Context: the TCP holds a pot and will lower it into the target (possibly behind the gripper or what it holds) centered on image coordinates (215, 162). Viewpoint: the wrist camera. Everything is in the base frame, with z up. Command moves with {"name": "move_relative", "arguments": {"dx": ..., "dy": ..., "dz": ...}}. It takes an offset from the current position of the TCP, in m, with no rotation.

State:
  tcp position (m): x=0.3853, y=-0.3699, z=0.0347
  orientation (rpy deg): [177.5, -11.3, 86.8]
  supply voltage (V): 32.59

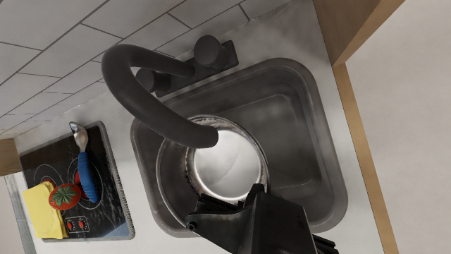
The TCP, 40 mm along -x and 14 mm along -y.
{"name": "move_relative", "arguments": {"dx": -0.0400, "dy": -0.0140, "dz": 0.0000}}
